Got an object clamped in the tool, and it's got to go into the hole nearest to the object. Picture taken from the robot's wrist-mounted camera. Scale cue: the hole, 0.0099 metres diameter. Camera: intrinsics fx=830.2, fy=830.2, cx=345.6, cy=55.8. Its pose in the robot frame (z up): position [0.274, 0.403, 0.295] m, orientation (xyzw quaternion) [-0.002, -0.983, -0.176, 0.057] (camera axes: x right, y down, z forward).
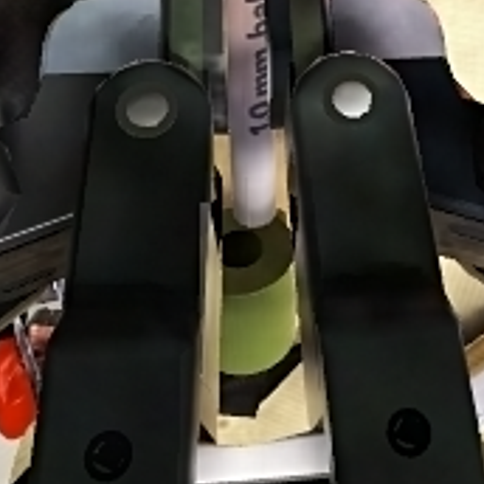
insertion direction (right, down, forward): [-0.03, 0.80, 0.60]
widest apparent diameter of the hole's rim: 49 px
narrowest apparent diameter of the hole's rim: 38 px
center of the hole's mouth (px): [239, 248]
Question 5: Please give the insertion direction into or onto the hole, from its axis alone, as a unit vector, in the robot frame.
[-0.02, 0.96, -0.28]
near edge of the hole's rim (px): [240, 268]
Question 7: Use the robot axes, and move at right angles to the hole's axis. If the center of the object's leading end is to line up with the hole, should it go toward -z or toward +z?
-z
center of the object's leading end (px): [254, 211]
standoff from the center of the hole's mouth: 14.2 mm
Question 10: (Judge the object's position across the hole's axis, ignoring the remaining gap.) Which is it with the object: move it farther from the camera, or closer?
Move it farther from the camera, 3.5 mm.
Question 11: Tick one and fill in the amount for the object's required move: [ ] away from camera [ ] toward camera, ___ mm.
Away from camera, 3.5 mm
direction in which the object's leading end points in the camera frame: [-0.05, 0.78, 0.63]
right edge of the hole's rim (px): [263, 246]
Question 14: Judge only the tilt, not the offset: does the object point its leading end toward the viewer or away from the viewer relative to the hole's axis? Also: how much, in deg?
2° away
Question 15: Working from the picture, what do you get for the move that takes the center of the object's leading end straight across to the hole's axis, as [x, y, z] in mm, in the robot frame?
[3.6, -0.9, -3.3]
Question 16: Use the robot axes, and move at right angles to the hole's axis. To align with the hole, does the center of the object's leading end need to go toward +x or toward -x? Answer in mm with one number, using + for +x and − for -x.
+3.6
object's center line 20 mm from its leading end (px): [252, 135]
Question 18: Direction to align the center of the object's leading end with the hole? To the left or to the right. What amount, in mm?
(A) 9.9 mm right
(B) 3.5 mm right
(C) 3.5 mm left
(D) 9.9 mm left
C
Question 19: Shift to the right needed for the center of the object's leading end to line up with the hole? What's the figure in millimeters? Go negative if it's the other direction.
-3.5
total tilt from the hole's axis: 2°
